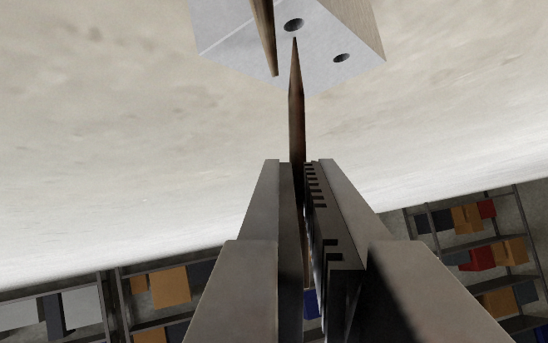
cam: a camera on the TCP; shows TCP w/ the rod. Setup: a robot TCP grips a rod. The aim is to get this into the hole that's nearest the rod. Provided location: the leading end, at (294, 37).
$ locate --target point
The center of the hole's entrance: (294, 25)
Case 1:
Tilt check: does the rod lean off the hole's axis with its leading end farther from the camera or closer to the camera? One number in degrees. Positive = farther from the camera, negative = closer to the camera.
-1
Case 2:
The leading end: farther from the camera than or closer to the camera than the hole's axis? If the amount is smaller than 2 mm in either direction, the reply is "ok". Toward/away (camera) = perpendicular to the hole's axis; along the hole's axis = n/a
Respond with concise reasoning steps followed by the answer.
Leading end at (294, 37), hole at (294, 25)
Gap along the axis ≈ 0.4 mm
Pushed straight in, it lands at (294, 36)
Its miss has a component of 10.4 px farther from the camera
Scale that way ≈ 2.08 px/mm
Offset = 10.4 / 2.08 = 5.0 mm
=> farther
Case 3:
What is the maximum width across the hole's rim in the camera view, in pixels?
22
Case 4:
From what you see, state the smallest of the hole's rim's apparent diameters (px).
12
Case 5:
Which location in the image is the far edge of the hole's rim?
(295, 30)
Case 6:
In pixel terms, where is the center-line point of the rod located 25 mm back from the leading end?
(297, 130)
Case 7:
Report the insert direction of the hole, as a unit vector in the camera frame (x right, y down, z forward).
[-0.21, -0.97, 0.13]
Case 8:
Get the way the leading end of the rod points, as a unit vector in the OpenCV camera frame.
[-0.02, -1.00, 0.08]
